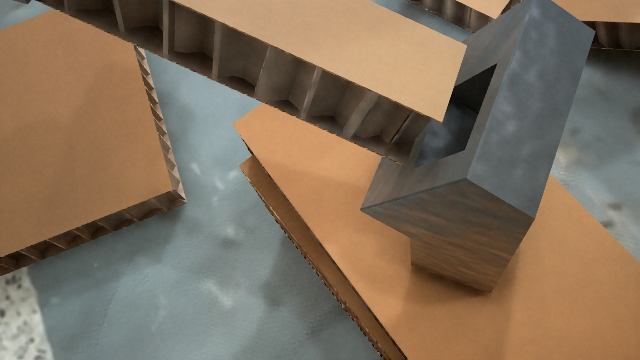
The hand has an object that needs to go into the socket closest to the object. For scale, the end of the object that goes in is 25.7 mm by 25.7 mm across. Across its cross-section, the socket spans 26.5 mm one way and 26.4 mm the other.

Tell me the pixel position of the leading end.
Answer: (435, 108)

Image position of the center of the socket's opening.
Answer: (452, 118)

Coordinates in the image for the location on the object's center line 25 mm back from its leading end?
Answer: (351, 69)

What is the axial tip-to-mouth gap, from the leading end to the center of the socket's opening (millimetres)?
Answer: 6 mm

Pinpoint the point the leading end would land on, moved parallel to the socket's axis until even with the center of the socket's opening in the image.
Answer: (452, 118)

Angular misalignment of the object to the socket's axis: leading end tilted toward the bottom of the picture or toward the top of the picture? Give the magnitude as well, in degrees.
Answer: Up, 7 degrees

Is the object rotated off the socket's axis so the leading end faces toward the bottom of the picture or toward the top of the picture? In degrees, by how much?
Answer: Up, 7 degrees

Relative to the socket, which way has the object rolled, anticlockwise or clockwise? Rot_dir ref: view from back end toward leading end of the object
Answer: Anticlockwise

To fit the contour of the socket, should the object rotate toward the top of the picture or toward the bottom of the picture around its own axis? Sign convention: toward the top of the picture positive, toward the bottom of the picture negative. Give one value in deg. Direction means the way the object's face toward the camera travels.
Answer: -10

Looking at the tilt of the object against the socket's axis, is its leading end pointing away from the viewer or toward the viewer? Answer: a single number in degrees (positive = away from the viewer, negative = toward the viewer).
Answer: -10

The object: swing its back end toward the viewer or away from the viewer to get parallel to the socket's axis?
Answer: Toward

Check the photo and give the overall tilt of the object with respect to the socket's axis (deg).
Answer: 12 degrees
